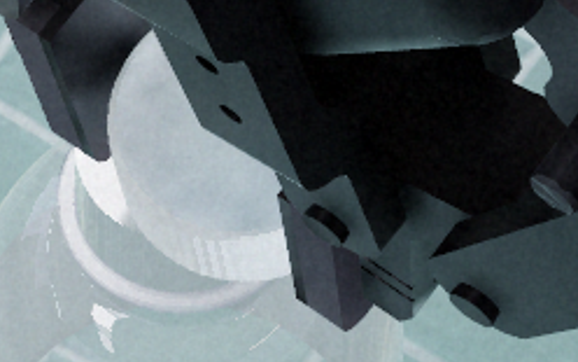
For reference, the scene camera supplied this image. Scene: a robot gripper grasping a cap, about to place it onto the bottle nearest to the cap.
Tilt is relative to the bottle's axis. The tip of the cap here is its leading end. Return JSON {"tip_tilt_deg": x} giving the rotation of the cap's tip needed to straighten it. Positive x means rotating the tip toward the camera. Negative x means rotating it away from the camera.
{"tip_tilt_deg": 8}
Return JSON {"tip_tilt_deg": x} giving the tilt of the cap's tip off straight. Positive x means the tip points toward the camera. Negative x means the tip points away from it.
{"tip_tilt_deg": -8}
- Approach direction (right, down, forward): [0.03, 0.48, 0.88]
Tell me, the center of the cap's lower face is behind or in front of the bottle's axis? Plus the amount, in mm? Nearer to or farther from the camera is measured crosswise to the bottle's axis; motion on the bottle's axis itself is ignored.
In front, 4.6 mm
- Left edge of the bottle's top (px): x=71, y=141
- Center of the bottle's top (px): x=182, y=143
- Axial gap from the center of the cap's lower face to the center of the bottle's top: 4.8 mm
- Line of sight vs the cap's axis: 22°
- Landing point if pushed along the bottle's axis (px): x=248, y=178
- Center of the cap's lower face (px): x=248, y=158
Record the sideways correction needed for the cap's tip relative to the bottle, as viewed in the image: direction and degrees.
Left, 6°
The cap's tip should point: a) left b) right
a
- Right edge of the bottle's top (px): x=293, y=145
